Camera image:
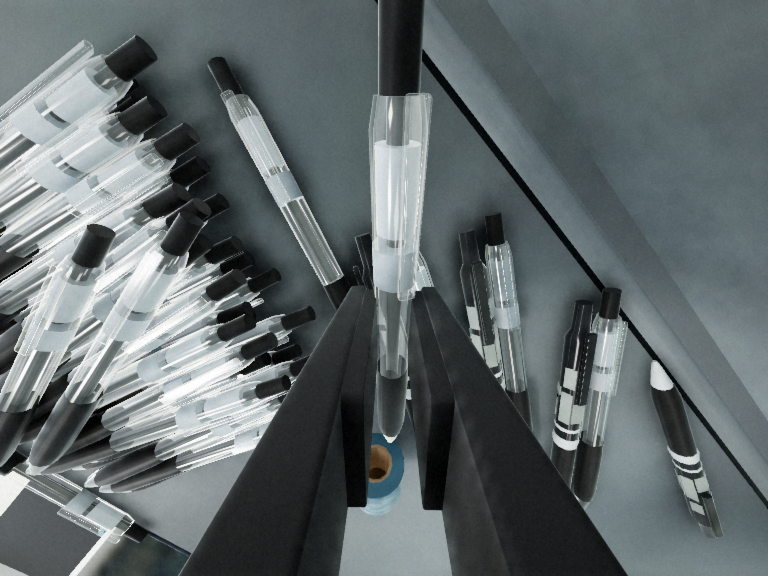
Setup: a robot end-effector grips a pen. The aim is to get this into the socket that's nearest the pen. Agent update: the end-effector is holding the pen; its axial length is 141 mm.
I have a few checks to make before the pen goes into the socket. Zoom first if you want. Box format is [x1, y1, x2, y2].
[320, 370, 460, 510]
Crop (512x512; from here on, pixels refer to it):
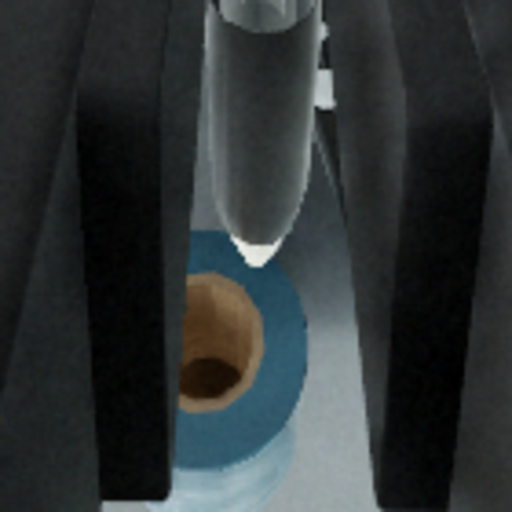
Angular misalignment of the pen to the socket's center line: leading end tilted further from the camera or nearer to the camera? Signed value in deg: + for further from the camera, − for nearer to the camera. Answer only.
-2
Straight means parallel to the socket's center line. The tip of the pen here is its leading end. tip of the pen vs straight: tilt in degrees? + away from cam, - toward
-2°
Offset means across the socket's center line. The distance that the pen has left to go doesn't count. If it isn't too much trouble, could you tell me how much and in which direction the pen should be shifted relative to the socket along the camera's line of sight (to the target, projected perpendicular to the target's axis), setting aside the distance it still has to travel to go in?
8 mm toward the camera
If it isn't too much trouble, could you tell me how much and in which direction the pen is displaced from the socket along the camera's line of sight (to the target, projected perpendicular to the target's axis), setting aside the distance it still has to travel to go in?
8 mm away from the camera
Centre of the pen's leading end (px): (256, 257)
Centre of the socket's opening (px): (202, 339)
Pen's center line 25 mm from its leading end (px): (259, 159)
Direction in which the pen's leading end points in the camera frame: [0.00, 0.78, 0.62]
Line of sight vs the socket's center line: 16 deg
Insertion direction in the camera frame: [0.00, 0.76, 0.65]
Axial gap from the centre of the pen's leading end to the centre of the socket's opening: 2 mm
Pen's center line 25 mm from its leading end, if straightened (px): (259, 167)
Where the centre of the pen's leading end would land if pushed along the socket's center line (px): (256, 262)
